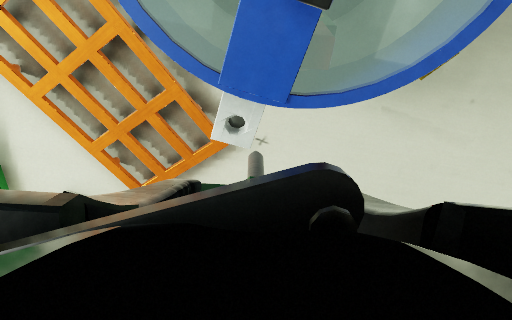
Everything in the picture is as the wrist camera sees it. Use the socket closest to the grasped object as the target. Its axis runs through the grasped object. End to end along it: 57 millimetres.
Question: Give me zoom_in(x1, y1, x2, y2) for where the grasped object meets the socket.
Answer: zoom_in(200, 90, 310, 200)
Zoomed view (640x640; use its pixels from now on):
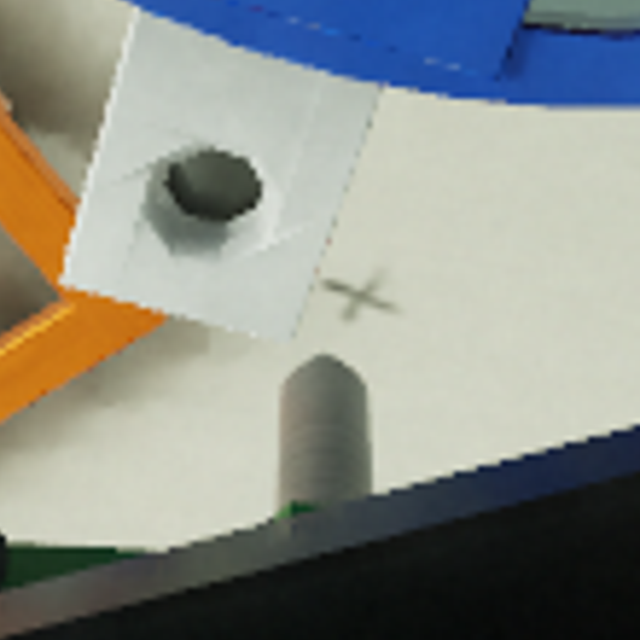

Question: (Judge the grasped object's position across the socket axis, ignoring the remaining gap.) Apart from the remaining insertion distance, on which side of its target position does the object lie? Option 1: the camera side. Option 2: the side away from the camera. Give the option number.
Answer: 2

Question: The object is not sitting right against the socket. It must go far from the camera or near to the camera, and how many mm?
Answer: Near to the camera, by 5.2 mm.

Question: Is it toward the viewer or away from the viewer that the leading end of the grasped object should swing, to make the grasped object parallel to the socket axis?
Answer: Toward

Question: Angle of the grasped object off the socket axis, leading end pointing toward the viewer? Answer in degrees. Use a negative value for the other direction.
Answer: -4.9

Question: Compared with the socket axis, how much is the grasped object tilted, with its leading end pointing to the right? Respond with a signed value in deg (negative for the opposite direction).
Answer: 0.2
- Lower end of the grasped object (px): (324, 365)
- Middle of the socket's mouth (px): (213, 203)
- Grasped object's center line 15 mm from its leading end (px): (324, 476)
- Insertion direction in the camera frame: [0.00, -0.55, 0.83]
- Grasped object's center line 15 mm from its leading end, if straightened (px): (324, 494)
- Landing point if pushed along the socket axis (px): (323, 271)
